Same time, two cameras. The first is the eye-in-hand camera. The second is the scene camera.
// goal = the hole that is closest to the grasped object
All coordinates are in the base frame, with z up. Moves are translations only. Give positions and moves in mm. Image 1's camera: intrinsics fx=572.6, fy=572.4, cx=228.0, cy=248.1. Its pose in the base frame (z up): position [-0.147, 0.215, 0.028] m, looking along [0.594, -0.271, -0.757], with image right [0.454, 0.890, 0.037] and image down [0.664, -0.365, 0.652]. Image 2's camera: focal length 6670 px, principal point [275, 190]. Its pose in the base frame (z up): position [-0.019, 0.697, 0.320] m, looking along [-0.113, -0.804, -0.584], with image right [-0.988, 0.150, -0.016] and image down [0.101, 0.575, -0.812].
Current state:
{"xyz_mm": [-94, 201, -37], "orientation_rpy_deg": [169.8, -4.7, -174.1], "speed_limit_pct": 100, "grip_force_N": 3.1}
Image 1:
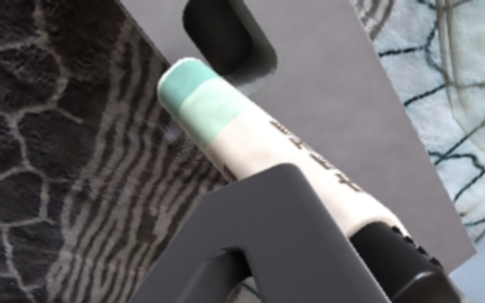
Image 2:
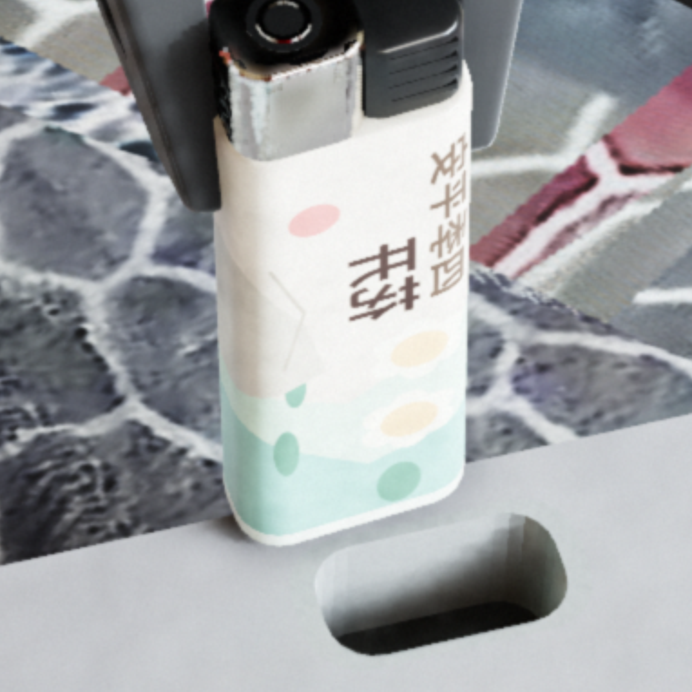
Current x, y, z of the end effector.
[-94, 201, -37]
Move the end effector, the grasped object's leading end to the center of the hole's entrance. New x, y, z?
[-102, 212, -43]
